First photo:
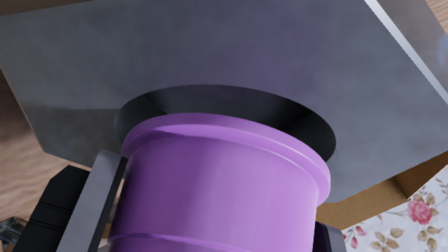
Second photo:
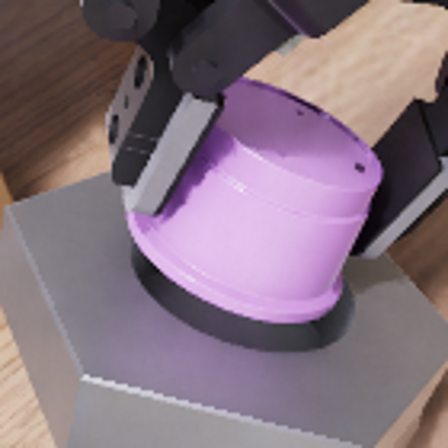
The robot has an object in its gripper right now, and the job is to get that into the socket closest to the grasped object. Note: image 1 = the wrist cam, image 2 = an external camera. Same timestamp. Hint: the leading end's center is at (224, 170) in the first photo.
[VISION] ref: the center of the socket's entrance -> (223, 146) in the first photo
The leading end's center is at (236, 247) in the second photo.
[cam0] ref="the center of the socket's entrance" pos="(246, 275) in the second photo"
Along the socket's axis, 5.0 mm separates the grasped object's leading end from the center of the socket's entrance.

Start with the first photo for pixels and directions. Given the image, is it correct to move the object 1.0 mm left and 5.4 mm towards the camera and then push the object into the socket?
Not yet. Tilt the object's rear end 5.2° right and 3.5° away from the camera, pivoting on its leading end. Then make that move, and push it straight in.
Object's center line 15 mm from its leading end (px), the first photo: (214, 222)
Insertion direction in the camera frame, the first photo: [0.09, -0.88, 0.47]
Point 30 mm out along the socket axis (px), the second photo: (282, 171)
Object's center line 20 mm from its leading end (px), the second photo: (268, 181)
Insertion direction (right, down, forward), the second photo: [-0.31, 0.72, 0.62]
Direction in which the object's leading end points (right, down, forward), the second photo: [-0.41, 0.70, 0.59]
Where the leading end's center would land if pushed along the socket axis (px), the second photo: (231, 263)
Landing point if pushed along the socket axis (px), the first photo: (226, 154)
